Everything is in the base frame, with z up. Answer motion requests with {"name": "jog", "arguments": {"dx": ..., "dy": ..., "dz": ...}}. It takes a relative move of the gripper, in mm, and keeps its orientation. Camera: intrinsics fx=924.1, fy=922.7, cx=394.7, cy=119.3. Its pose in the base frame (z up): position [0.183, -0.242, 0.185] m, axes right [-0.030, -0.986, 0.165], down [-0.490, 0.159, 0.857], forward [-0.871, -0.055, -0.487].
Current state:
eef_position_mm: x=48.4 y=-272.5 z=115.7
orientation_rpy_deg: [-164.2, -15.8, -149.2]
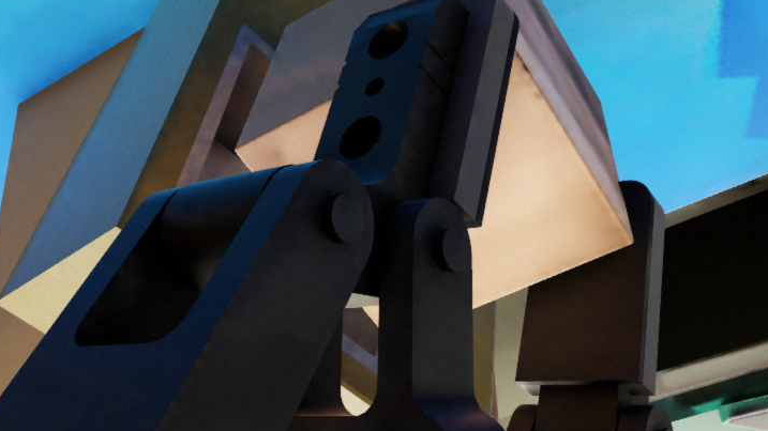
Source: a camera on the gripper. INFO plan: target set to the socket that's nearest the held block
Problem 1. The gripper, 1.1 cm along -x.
{"name": "jog", "arguments": {"dx": -11.0, "dy": 0.0, "dz": 0.0}}
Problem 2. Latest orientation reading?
[-164.2, -15.8, -149.2]
